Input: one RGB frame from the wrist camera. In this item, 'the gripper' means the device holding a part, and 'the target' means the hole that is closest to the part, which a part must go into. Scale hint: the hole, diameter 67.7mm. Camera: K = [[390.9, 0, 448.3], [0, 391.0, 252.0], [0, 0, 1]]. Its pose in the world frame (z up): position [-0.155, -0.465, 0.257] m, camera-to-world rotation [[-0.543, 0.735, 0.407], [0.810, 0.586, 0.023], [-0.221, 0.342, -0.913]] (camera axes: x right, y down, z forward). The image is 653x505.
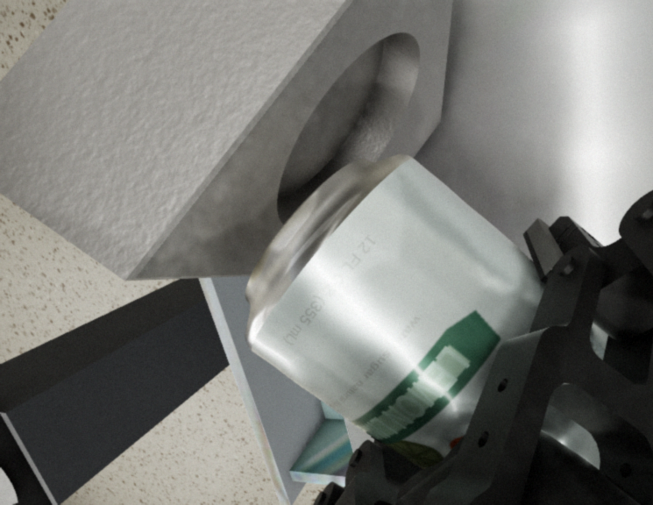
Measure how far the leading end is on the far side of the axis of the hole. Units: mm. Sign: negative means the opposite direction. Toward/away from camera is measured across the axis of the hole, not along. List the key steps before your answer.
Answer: Leading end at (309, 227), hole at (355, 139)
Gap along the axis ≈ 7.9 mm
Pushed straight in, it lands at (286, 211)
Its miss has a component of 13.6 px closer to the camera
Scale that way ≈ 1.21 px/mm
Offset = 13.6 / 1.21 = 11.2 mm
Answer: -11.2

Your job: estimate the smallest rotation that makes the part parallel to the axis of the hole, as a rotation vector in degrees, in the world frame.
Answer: [2, 0, 5]

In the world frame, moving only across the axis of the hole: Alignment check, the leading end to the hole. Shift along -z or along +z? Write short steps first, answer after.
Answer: Move down in the image ≈ -28.7 mm, along [0.90, 0.00, 0.43]
Move farther from the camera ≈ 11.2 mm, along [0.43, 0.00, -0.90]
z: -28.7 × 0.43 + 11.2 × -0.9 = -22.4 mm
Answer: -z

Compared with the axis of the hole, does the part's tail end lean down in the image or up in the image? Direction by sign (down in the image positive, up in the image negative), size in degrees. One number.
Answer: 3

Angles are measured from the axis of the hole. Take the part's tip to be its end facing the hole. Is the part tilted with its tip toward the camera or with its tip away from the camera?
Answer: It's tilted 4° with its tip toward the camera.

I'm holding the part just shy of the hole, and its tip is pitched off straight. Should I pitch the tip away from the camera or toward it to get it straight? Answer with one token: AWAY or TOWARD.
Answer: AWAY
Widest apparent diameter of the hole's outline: 229 px
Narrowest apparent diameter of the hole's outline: 80 px
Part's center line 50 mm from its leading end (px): (447, 337)
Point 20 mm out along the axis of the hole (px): (408, 178)
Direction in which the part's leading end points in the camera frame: [-0.77, -0.63, -0.09]
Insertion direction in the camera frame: [-0.81, -0.59, -0.02]
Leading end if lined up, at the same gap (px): (376, 155)
